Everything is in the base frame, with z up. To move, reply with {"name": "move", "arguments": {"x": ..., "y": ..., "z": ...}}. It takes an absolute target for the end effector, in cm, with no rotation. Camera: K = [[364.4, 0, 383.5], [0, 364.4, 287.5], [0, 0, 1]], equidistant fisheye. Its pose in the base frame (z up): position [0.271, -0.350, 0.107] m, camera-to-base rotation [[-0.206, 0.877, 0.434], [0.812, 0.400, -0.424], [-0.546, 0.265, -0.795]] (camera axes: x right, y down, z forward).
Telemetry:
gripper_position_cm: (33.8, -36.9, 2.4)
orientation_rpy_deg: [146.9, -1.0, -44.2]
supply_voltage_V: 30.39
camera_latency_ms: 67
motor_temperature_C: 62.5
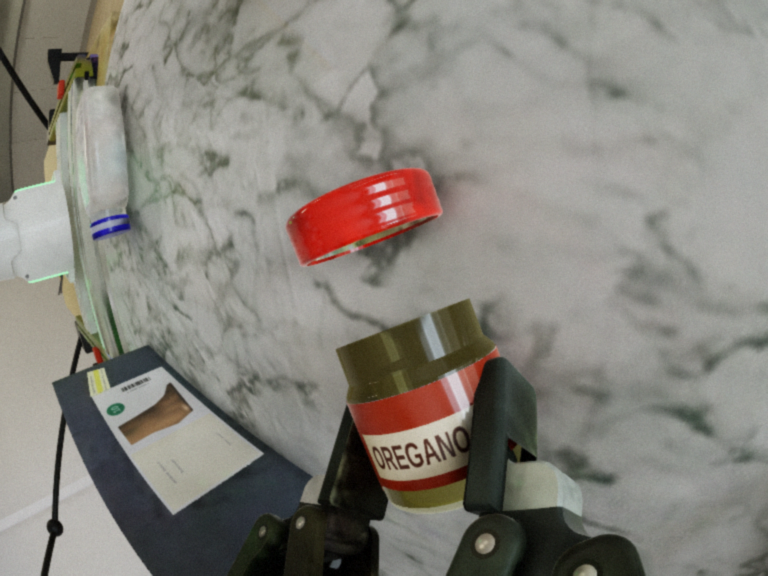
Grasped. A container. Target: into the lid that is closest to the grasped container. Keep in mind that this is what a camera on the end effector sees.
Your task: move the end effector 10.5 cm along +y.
{"name": "move", "arguments": {"x": 33.8, "y": -26.4, "z": 2.4}}
